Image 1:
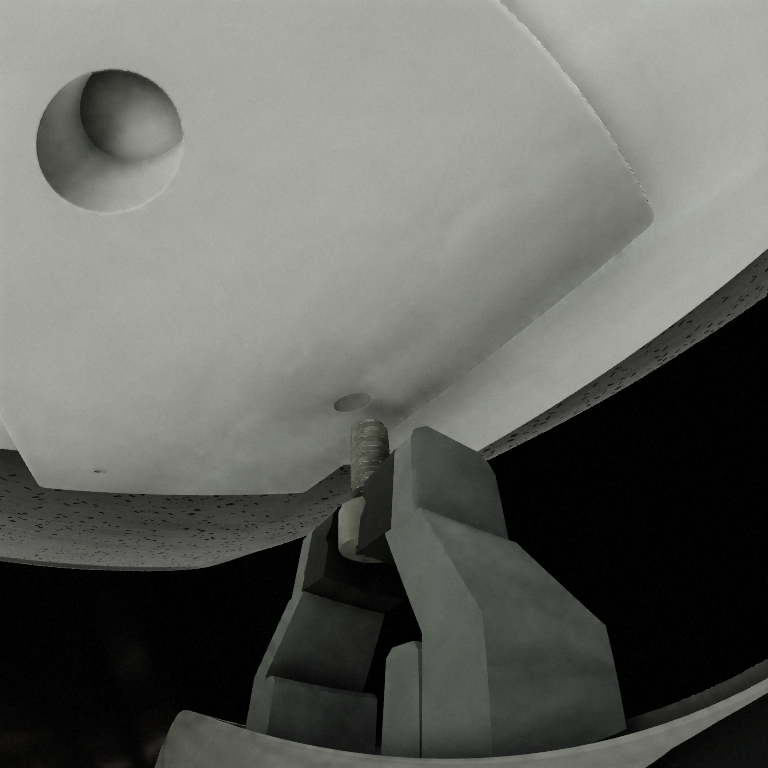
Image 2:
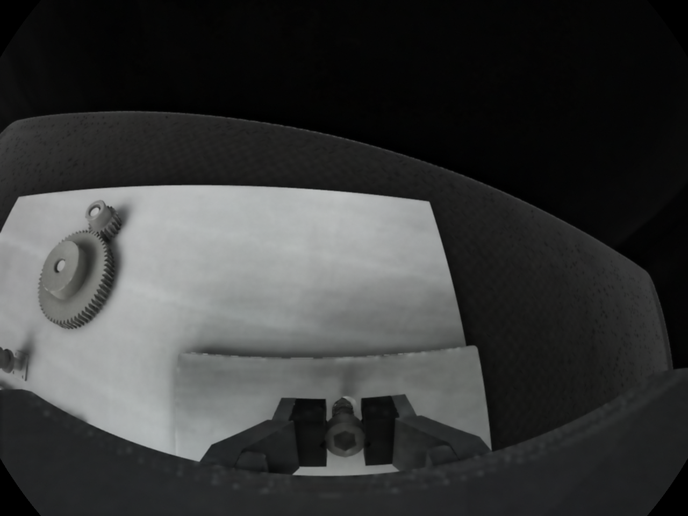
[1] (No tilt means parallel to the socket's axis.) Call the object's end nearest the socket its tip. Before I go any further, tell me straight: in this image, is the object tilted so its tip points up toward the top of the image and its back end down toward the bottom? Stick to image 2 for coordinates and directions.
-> Yes
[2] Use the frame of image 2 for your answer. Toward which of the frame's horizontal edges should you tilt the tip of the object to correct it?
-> Toward the bottom edge
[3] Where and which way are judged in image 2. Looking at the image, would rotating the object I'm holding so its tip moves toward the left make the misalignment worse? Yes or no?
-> No
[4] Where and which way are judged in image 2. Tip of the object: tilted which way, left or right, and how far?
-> 9° to the right
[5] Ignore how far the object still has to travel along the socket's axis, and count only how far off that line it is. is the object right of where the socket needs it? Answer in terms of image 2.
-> no
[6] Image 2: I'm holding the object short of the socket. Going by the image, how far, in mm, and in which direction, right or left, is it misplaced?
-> 4 mm, left
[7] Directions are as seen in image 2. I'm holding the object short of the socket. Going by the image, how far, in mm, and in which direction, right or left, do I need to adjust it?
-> 4 mm, right
